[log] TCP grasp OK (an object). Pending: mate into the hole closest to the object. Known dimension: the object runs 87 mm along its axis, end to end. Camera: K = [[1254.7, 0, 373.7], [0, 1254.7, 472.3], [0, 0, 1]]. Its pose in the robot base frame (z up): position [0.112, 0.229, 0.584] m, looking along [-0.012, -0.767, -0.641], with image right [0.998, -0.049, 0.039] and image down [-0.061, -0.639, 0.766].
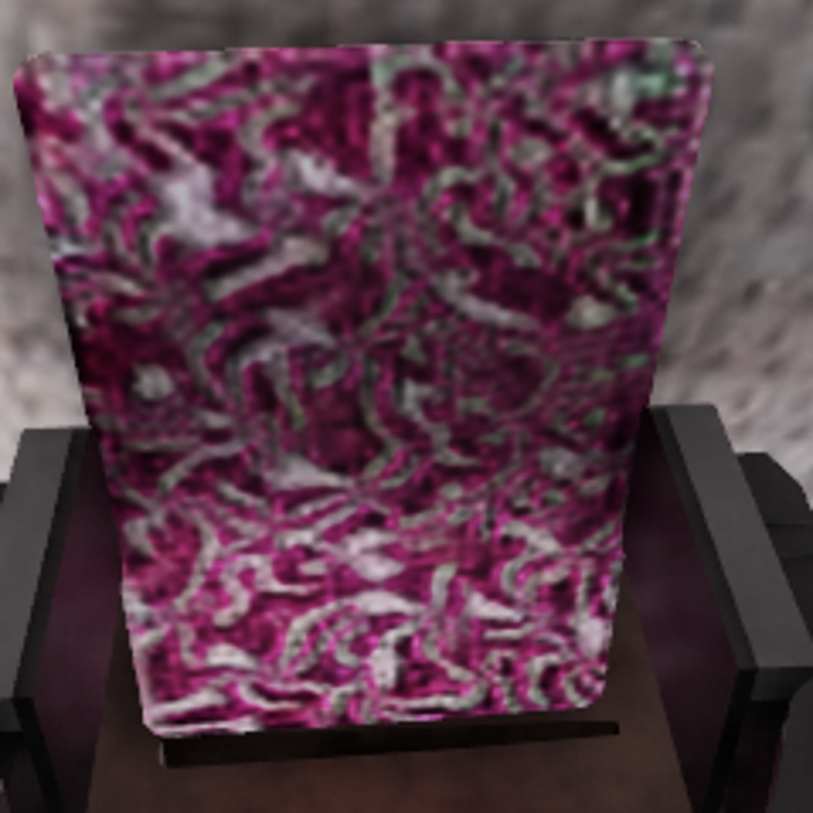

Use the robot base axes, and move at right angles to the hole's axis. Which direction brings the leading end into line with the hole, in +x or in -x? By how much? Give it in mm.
+x, 2.3 mm
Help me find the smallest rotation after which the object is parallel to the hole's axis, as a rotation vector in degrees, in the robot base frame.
[9, -1, -2]
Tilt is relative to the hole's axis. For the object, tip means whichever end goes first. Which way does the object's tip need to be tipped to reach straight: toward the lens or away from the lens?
Away from the lens, by 9°.
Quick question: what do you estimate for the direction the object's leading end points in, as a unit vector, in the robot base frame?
[-0.04, -0.99, 0.15]
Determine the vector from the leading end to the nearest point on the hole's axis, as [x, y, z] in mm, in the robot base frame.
[2.3, -0.2, 0.0]
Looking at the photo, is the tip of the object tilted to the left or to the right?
To the right.
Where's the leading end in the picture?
(376, 721)
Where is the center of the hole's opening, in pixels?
(392, 743)
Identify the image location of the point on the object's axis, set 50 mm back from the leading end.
(370, 409)
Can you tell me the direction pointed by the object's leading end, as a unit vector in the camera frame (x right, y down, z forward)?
[0.01, 0.75, 0.66]
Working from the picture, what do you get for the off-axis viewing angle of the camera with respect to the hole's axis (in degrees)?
28°
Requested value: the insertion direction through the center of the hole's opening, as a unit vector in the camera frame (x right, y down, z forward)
[-0.03, 0.64, 0.77]
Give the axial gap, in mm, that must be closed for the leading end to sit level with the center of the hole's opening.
5.8 mm
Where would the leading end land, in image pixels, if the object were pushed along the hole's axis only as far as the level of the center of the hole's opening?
(374, 743)
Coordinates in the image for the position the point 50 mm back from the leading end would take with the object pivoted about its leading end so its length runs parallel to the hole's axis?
(390, 464)
